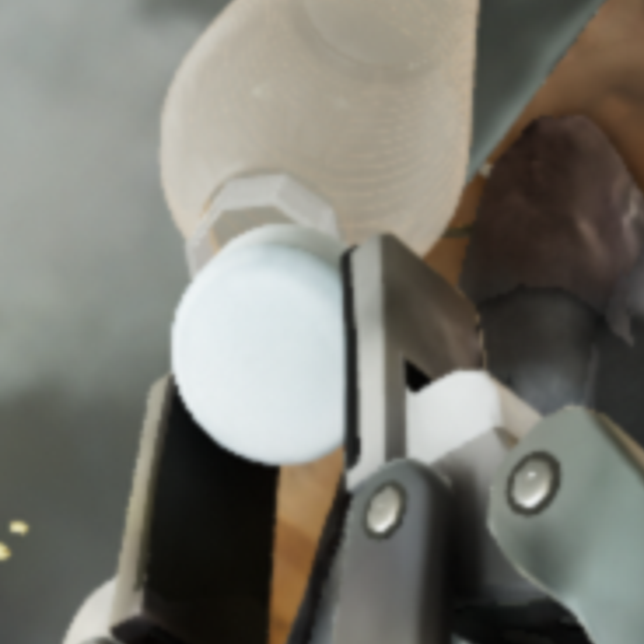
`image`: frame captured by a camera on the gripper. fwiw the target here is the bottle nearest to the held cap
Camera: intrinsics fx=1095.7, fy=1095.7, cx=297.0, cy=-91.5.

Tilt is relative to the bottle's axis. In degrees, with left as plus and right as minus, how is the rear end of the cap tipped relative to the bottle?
+4°
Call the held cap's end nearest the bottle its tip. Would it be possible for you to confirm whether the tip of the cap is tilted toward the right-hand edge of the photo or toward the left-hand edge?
It is tilted toward the right-hand edge.
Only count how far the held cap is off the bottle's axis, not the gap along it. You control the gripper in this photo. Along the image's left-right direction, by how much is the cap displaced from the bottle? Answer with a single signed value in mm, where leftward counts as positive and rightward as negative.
-7.6 mm
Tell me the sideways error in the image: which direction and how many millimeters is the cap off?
Right, 7.6 mm
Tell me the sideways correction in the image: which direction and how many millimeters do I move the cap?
Left, 7.6 mm
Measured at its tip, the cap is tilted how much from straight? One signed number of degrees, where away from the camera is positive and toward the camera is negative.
+11°
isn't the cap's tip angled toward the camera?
no
